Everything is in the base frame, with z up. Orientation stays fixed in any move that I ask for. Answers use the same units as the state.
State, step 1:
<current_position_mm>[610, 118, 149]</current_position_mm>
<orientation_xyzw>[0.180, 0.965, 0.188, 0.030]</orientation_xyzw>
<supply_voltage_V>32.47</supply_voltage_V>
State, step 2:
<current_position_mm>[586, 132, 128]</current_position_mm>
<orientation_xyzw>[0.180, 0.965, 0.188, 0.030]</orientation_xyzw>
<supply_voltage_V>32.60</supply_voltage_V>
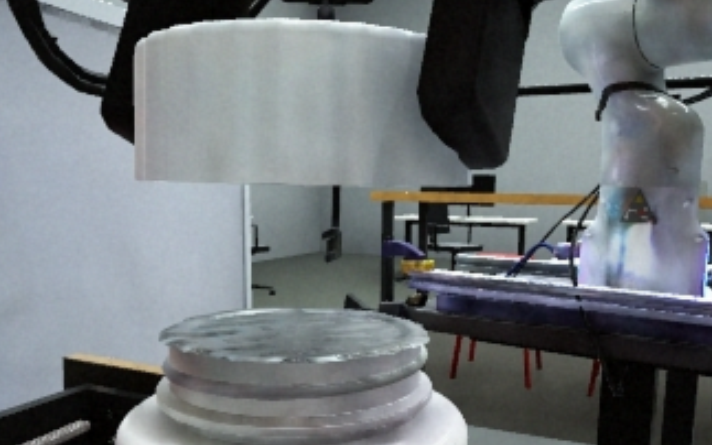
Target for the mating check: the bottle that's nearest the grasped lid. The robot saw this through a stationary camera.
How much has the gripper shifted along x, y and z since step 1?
[-24, 14, -21]

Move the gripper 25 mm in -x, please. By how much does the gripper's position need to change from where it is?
[-25, 0, 0]
